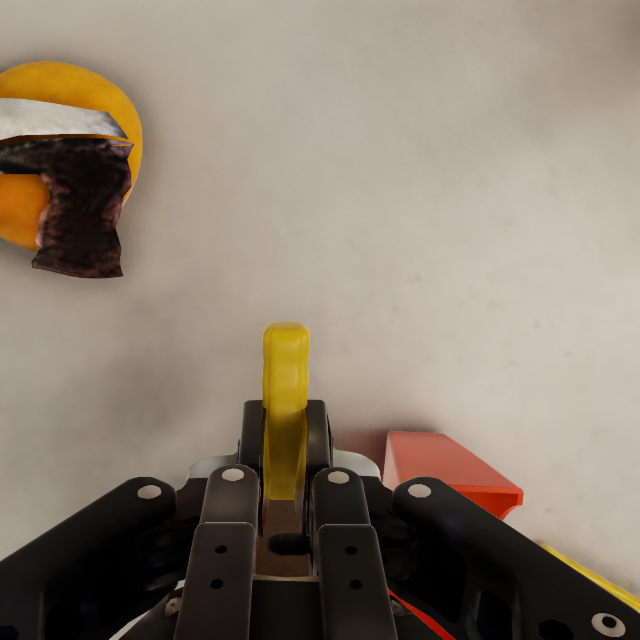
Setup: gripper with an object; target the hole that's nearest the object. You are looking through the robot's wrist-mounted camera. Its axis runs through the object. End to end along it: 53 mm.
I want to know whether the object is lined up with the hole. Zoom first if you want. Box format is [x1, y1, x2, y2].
[180, 380, 440, 640]
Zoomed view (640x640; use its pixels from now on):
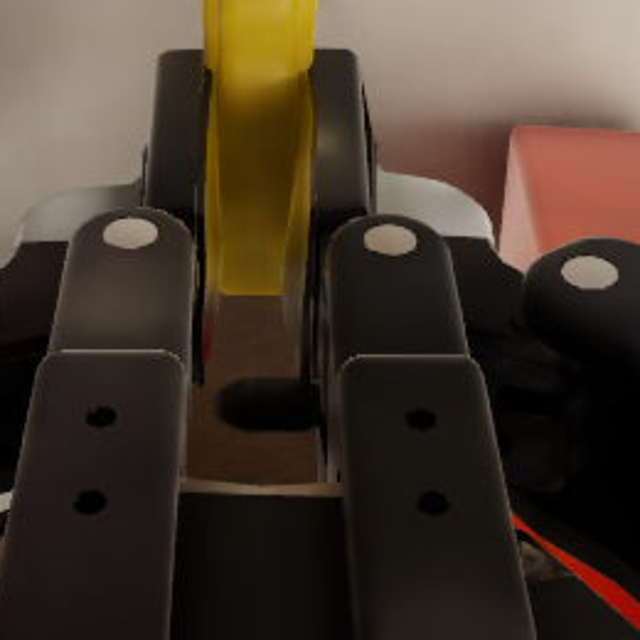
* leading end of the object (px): (253, 278)
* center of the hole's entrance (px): (274, 404)
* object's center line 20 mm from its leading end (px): (255, 129)
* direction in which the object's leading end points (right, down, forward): [-0.03, 0.96, 0.28]
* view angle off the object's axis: 60 deg
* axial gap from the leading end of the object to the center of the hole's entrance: 16.4 mm
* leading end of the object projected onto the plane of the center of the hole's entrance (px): (249, 402)
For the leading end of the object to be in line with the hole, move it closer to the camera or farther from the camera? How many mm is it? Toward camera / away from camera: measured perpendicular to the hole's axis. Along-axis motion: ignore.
0.3 mm closer
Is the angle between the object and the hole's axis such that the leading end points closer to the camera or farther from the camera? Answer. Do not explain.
farther
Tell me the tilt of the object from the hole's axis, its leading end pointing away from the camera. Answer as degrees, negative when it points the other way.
+6
